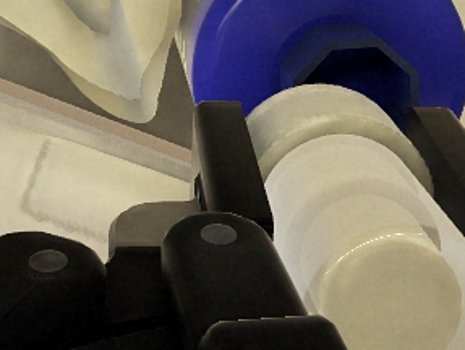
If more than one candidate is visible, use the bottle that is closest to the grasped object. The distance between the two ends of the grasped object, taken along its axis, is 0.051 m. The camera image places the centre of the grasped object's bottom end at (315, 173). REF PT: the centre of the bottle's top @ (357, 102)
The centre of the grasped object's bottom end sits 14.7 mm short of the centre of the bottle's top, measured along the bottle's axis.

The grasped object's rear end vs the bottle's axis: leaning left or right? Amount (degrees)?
0 degrees

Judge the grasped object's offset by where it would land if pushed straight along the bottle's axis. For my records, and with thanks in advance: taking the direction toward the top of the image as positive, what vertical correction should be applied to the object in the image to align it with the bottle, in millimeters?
+7.2 mm

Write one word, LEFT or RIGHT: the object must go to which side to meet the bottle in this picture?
RIGHT

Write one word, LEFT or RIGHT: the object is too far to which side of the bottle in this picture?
LEFT

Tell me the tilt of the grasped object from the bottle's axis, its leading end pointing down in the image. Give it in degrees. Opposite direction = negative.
0
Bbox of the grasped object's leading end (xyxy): [224, 83, 406, 261]
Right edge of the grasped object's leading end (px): (407, 172)
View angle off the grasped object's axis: 21 degrees
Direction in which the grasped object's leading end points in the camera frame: [-0.05, -0.13, 0.99]
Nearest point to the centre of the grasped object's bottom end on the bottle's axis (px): (378, 126)
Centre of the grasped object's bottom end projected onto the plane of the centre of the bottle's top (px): (299, 145)
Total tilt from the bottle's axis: 0 degrees
